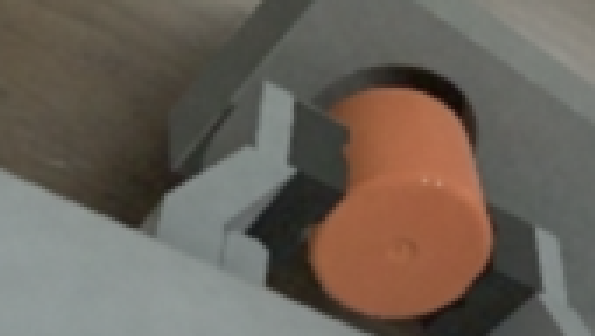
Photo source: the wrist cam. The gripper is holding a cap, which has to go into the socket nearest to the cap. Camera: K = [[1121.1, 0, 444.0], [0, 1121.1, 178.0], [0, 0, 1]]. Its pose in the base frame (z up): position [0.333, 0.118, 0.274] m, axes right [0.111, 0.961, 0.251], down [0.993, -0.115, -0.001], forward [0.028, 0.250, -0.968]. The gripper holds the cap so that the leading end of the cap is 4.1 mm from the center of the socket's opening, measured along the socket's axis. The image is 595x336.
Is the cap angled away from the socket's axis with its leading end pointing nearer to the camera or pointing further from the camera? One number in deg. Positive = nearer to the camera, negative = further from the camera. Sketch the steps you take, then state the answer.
Leading end at [388, 158]
20 mm back along its center line: [399, 234]
If it were straight, that would be at [409, 240]
The difference has a component of 8.5 px nearer to the camera
At about 4.99 px/mm, that's 8.5 / 4.99 = 1.7 mm
Its back end leans asin(1.7 / 20) = 5° that way, so its leading end points further from the camera
Answer: -5
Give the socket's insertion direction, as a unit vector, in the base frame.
[-0.62, 0.08, -0.78]
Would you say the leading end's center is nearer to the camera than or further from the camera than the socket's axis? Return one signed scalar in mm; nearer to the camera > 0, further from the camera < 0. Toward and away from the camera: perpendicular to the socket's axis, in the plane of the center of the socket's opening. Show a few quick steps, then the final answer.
Leading end at [388, 158], socket at [385, 144]
Gap along the axis ≈ 4.1 mm
Pushed straight in, it lands at [384, 143]
Its miss has a component of 1.2 px nearer to the camera
Scale that way ≈ 4.82 px/mm
Offset = 1.2 / 4.82 = 0.2 mm
Answer: 0.2
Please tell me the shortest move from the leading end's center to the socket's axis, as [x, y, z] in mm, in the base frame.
[0.2, 0.3, -0.1]
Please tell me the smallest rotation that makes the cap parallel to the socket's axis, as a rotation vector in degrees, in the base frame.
[-3, 4, 3]
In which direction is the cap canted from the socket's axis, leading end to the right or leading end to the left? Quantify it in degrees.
3° right
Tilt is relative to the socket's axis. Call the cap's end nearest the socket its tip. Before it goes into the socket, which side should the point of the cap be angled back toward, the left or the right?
It should be angled back toward the left.
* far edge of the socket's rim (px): [403, 212]
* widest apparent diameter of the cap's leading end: 165 px
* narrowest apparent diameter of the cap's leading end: 136 px
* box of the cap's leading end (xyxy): [305, 86, 469, 224]
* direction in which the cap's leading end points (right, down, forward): [-0.13, -0.57, 0.81]
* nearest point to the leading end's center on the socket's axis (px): [389, 159]
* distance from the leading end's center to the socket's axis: 0.3 mm
